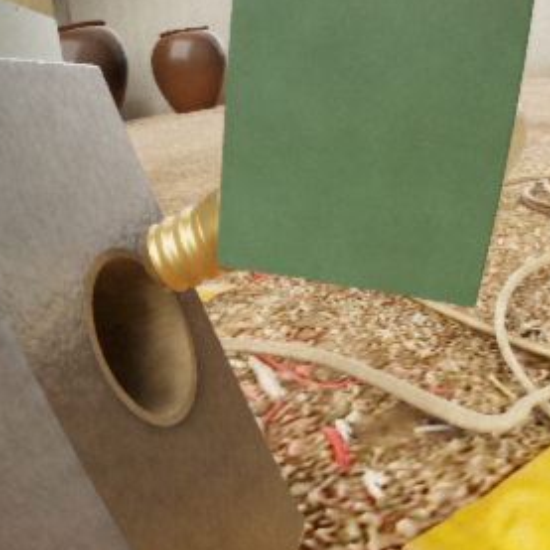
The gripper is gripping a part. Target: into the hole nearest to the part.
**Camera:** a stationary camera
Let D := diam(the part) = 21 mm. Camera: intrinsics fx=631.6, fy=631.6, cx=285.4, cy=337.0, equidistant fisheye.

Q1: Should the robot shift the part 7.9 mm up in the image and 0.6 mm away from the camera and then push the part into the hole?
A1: Not yet. That move goes the wrong way. Shift the part 7.9 mm down in the image and 0.6 mm away from the camera. Then slide it straight in.
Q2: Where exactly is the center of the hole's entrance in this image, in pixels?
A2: [146, 334]
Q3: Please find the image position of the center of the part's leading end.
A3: [150, 265]
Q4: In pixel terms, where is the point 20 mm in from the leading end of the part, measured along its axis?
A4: [292, 203]
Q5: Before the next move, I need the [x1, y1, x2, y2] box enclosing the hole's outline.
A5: [92, 256, 191, 415]
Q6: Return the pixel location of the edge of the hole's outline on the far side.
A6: [180, 317]
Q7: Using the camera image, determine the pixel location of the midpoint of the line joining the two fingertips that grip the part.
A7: [360, 229]
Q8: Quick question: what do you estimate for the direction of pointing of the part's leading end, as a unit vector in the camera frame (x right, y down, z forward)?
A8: [-0.88, 0.31, 0.35]
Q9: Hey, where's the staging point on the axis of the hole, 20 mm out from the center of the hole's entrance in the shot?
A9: [283, 282]
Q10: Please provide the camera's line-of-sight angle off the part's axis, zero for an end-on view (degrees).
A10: 60 degrees
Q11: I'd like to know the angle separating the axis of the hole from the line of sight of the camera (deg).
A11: 59 degrees
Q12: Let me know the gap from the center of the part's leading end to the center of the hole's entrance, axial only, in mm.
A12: 4.8 mm
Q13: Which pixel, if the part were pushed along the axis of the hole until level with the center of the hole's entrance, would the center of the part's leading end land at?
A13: [120, 279]
